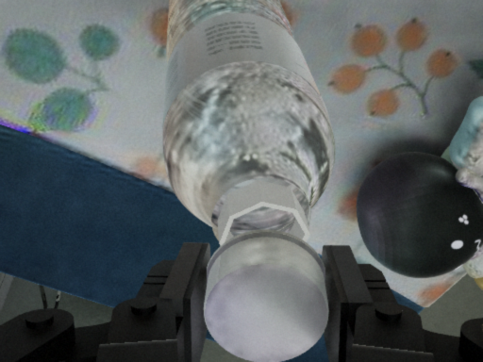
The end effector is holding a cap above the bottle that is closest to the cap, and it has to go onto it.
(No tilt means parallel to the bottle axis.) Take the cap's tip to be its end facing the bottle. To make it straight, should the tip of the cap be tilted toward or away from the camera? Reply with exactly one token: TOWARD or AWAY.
TOWARD
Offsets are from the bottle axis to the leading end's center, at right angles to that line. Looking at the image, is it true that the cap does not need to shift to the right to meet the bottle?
No
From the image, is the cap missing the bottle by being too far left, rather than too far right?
Yes
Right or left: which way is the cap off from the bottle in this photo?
It's off to the left.
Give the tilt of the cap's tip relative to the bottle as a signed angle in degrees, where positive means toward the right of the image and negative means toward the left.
+6°
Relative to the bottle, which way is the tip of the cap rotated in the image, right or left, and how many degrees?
Right, 6 degrees
